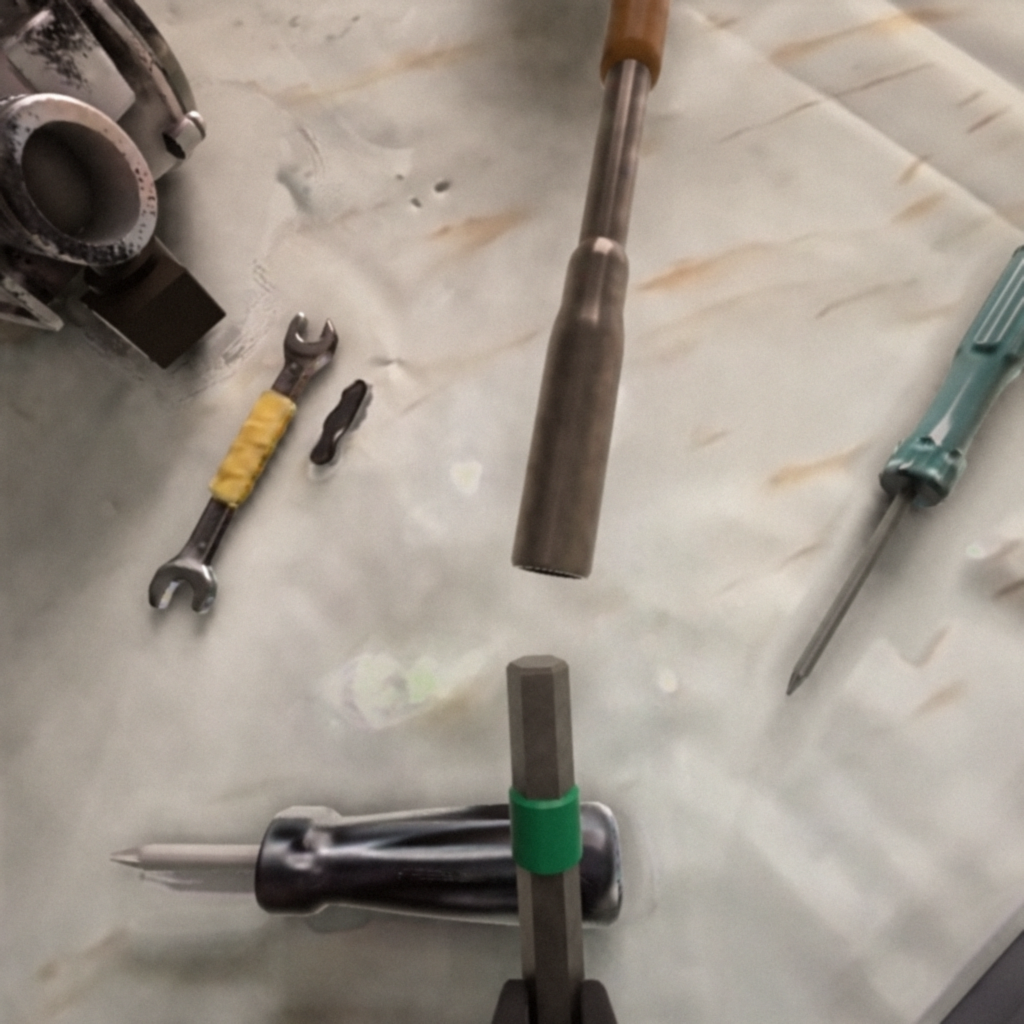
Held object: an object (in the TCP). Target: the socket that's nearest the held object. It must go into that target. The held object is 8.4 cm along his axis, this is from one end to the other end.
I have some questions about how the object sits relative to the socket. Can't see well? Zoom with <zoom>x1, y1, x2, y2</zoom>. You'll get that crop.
<zoom>300, 410, 730, 840</zoom>
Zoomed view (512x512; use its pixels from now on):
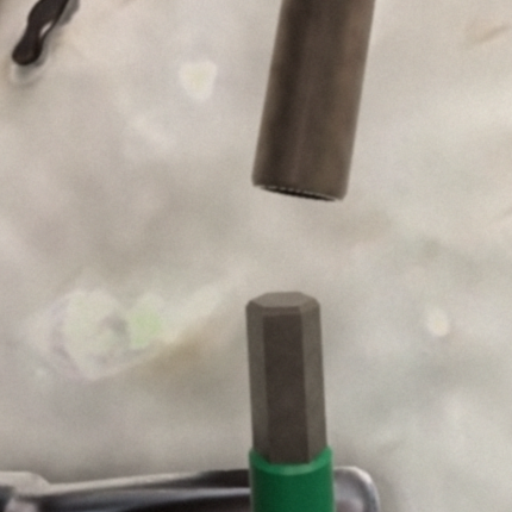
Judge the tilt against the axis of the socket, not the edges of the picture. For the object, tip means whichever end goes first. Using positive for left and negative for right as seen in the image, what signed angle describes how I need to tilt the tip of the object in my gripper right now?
-12°
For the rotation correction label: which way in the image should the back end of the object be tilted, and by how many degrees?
Left, 12°
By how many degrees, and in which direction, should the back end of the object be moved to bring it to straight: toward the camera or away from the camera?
11°, toward the camera
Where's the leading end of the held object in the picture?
(282, 299)
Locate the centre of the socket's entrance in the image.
(297, 194)
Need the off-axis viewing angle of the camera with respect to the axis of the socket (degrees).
86
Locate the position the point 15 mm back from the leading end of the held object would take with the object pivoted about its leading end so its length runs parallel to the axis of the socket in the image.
(261, 426)
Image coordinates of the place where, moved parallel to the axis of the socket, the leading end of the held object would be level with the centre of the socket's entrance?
(298, 194)
